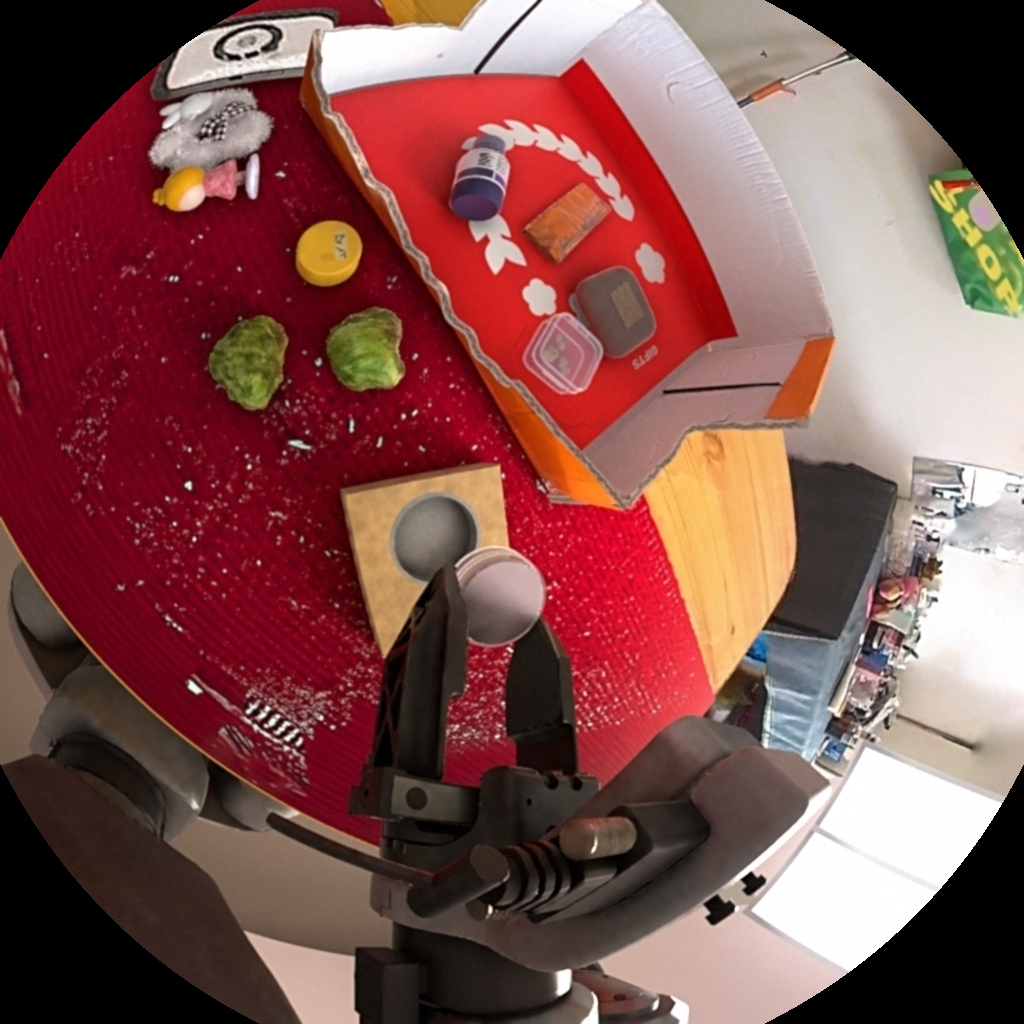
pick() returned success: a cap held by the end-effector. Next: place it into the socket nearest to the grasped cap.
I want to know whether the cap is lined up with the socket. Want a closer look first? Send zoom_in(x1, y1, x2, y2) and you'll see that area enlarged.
zoom_in(340, 460, 550, 670)
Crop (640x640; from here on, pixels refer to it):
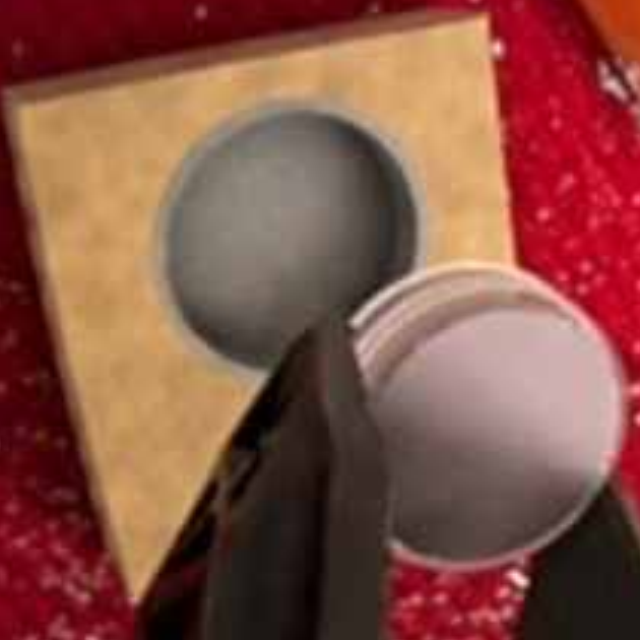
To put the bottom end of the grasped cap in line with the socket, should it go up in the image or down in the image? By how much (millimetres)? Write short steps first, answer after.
Leading end at (453, 396), socket at (295, 244)
Gap along the axis ≈ 36.1 mm
Pushed straight in, it lands at (353, 320)
Its miss has a component of 83.7 px down in the image
Scale that way ≈ 6.21 px/mm
Offset = 83.7 / 6.21 = 13.5 mm
=> up, 13.5 mm
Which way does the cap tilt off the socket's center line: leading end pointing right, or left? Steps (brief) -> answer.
Leading end at (453, 396)
10 mm back along its center line: (482, 429)
If it were straight, that would be at (488, 422)
The difference has a component of 5.4 px left
At about 7.31 px/mm, that's 5.4 / 7.31 = 0.7 mm
Its tail end leans asin(0.7 / 10) = 4° that way, so its leading end points right
=> right
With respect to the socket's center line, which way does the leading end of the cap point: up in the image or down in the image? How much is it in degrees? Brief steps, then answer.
Leading end at (453, 396)
10 mm back along its center line: (482, 429)
If it were straight, that would be at (488, 422)
The difference has a component of 5.5 px down in the image
At about 7.34 px/mm, that's 5.5 / 7.34 = 0.7 mm
Its tail end leans asin(0.7 / 10) = 4° that way, so its leading end points up in the image
=> up, 4°
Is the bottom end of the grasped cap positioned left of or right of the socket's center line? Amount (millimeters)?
right, 9.1 mm
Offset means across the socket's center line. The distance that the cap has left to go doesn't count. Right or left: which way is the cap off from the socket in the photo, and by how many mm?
Right, 9.1 mm
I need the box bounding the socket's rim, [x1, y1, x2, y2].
[163, 110, 418, 372]
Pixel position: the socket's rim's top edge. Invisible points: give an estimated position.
(290, 110)
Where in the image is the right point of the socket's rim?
(418, 229)
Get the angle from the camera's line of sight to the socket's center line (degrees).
23°
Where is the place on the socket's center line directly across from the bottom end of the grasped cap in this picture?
(386, 309)
